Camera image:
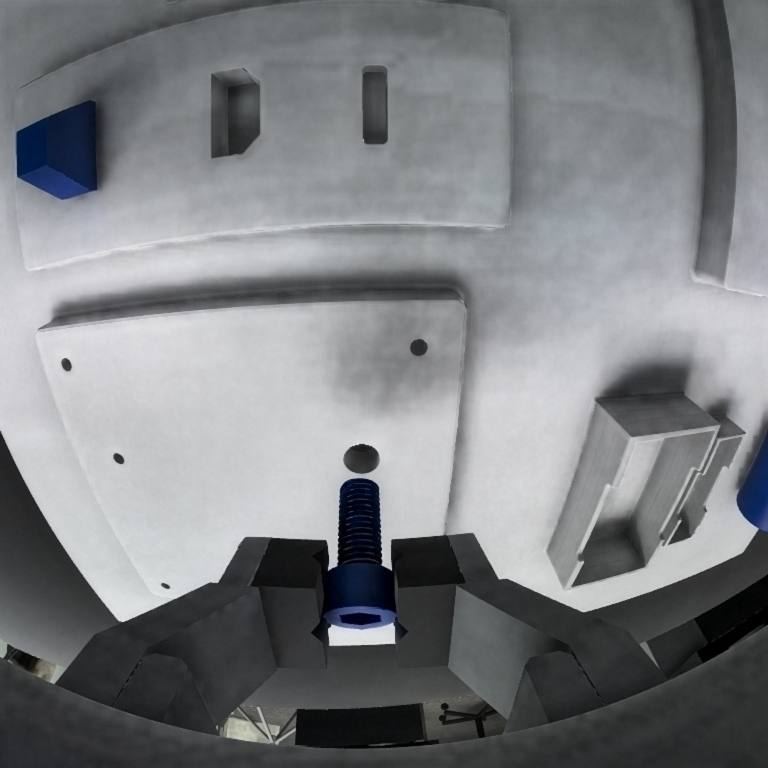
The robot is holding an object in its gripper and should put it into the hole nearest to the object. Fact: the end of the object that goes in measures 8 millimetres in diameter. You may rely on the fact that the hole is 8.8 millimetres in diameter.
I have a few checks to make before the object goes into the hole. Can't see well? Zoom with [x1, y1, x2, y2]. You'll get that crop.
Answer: [210, 370, 500, 660]
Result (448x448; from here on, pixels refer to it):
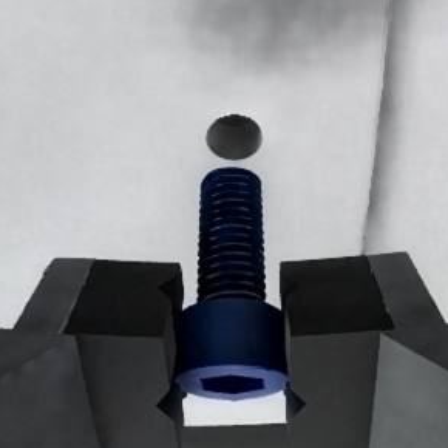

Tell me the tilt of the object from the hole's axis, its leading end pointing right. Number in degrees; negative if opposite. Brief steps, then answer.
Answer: Leading end at (230, 182)
20 mm back along its center line: (231, 318)
If it were straight, that would be at (233, 301)
The difference has a component of 2.5 px left
At about 9.01 px/mm, that's 2.5 / 9.01 = 0.3 mm
Its rear end leans asin(0.3 / 20) = 1° that way, so its leading end points right
So: 1

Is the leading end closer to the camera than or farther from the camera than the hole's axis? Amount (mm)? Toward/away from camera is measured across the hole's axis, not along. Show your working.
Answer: Leading end at (230, 182), hole at (234, 138)
Gap along the axis ≈ 16.3 mm
Pushed straight in, it lands at (229, 113)
Its miss has a component of 24.6 px closer to the camera
Scale that way ≈ 5.11 px/mm
Offset = 24.6 / 5.11 = 4.8 mm
So: closer, 4.8 mm

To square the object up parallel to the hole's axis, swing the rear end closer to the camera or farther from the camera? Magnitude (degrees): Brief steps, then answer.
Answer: Leading end at (230, 182)
20 mm back along its center line: (231, 318)
If it were straight, that would be at (233, 301)
The difference has a component of 20.3 px farther from the camera
At about 5.19 px/mm, that's 20.3 / 5.19 = 3.9 mm
Its rear end leans asin(3.9 / 20) = 11° that way, so its leading end points closer to the camera
So: closer, 11°

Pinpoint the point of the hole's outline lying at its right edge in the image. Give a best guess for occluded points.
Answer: (262, 137)

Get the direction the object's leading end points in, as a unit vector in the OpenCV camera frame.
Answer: [-0.04, -0.61, 0.79]
